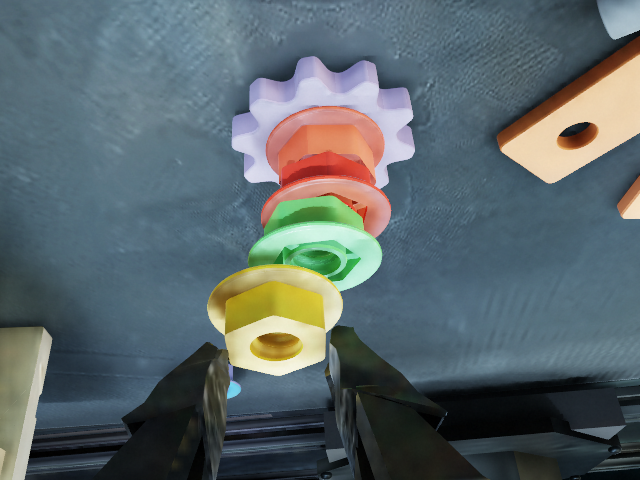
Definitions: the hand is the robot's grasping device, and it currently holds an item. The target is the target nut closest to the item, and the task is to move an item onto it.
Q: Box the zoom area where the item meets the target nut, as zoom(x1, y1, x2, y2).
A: zoom(140, 40, 490, 390)
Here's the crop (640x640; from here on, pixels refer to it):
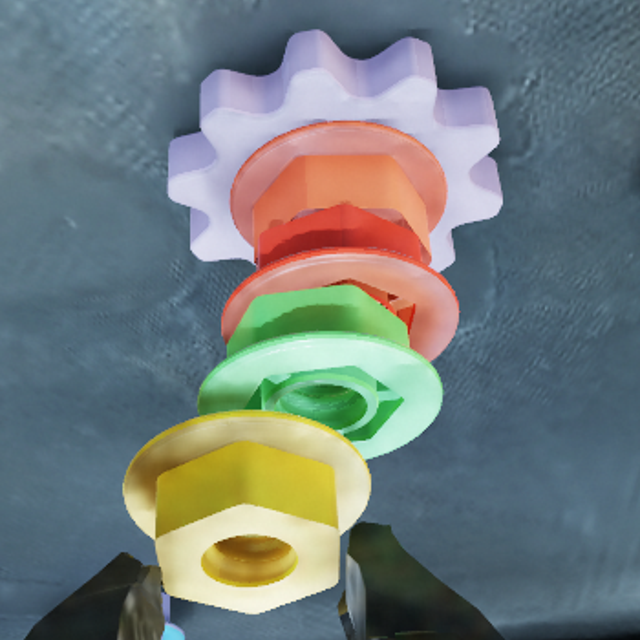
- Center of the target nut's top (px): [320, 411]
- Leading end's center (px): [248, 485]
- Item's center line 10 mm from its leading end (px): [249, 545]
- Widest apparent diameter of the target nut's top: 247 px
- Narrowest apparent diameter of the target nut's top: 127 px
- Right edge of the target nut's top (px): [443, 406]
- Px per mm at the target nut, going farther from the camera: 3.7
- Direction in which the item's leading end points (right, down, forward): [-0.07, -0.74, 0.67]
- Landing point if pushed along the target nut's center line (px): [247, 436]

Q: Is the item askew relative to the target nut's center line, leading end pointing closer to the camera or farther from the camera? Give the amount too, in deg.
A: 9 deg farther

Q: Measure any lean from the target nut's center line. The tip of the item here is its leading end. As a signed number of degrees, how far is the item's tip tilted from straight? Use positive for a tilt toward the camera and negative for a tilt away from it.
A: -9°

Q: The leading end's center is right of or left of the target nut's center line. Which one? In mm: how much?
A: 11 mm left

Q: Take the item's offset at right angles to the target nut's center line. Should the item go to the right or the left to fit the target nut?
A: It should go to the right.

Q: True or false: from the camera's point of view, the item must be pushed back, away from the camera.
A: False
